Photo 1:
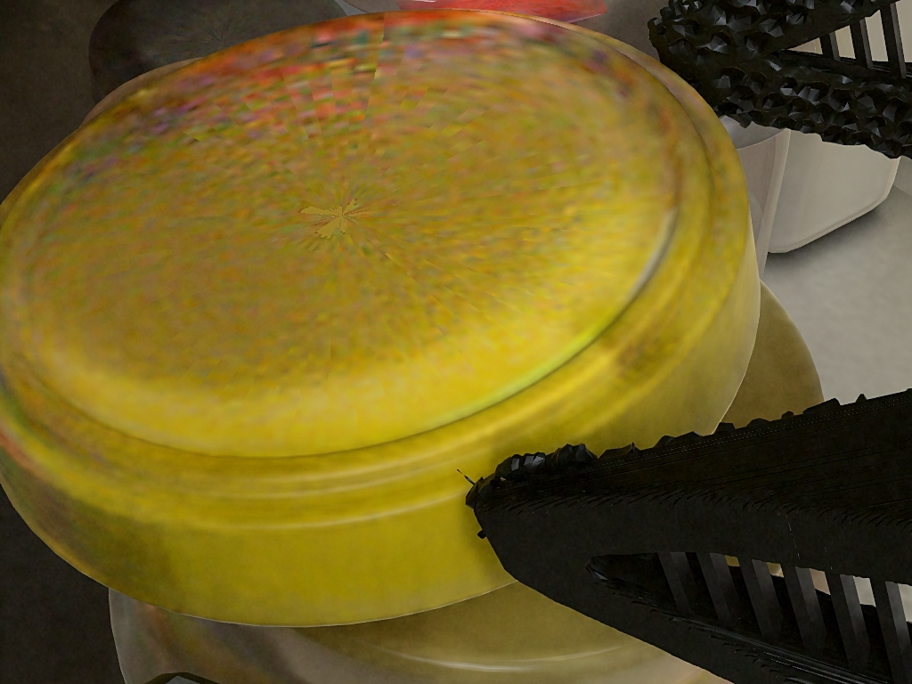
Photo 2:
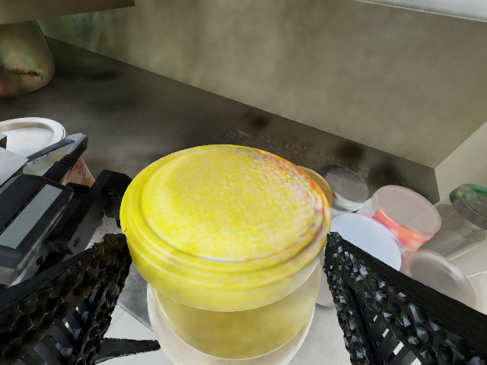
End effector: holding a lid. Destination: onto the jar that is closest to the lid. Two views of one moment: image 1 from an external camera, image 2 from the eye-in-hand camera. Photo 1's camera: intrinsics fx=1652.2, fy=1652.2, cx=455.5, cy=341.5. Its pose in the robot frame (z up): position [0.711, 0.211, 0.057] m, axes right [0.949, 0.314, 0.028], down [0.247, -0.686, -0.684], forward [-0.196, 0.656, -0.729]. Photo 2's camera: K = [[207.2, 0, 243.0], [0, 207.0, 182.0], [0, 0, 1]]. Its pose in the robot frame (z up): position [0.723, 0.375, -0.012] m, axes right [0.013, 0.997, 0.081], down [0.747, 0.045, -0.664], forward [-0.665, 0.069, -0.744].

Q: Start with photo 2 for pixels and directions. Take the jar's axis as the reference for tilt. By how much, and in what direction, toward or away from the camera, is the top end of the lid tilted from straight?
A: 12° away from the camera

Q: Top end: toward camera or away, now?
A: away

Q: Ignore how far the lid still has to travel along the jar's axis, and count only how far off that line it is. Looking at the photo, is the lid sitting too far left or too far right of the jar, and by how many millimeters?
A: Too far left, 6.6 mm

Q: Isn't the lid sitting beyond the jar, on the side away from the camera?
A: Yes

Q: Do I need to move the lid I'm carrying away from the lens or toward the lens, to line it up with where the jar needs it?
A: I need to move it toward the lens.
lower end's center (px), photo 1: (368, 317)
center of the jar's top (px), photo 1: (482, 381)
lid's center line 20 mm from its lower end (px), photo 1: (341, 215)
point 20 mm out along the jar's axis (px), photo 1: (487, 293)
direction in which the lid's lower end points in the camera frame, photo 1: [0.16, 0.73, 0.67]
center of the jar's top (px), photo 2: (236, 246)
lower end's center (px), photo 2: (229, 211)
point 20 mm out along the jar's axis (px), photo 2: (238, 231)
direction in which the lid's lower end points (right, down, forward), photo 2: [-0.09, 0.80, 0.59]
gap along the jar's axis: 14.3 mm
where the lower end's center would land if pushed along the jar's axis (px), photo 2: (228, 223)
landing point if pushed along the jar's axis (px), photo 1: (369, 379)
